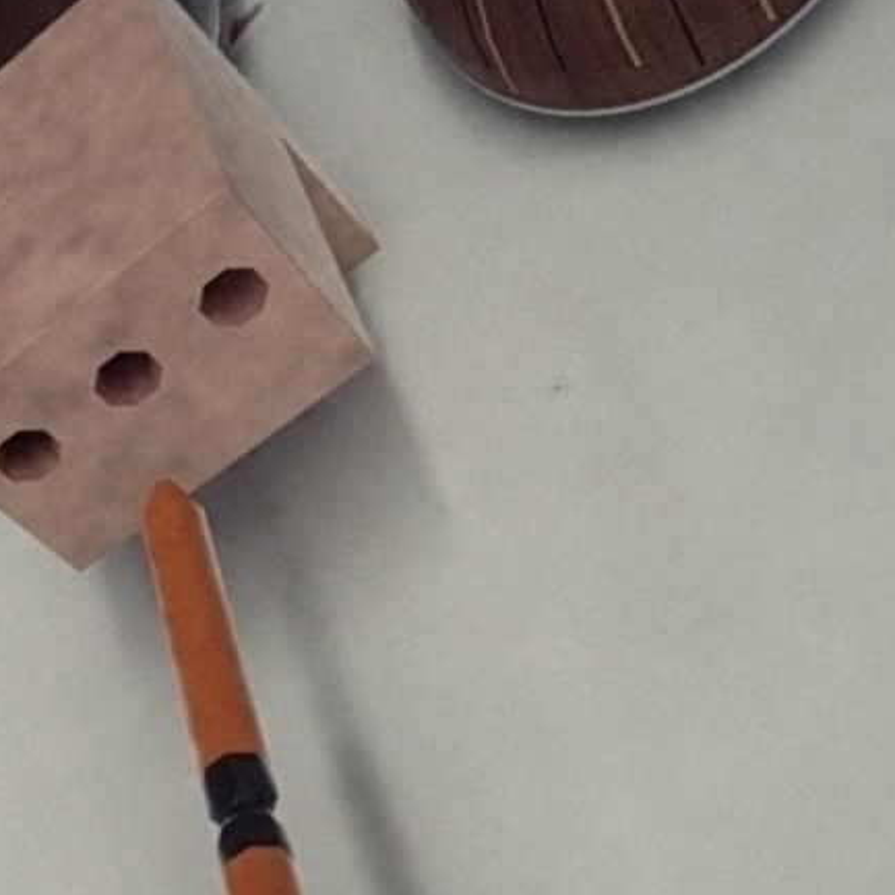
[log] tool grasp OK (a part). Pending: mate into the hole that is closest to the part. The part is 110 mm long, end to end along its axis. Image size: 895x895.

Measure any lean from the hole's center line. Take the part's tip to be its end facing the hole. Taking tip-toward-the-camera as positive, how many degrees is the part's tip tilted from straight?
-10.1 degrees
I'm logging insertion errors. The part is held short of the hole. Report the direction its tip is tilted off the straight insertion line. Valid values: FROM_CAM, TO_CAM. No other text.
FROM_CAM
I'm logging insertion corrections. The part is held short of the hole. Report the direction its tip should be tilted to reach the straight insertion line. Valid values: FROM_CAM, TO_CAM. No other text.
TO_CAM
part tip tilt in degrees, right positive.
2.8
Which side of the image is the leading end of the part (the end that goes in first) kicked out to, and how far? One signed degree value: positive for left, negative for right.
-2.8°
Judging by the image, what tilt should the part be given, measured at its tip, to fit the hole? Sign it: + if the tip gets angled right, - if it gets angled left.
-2.8°
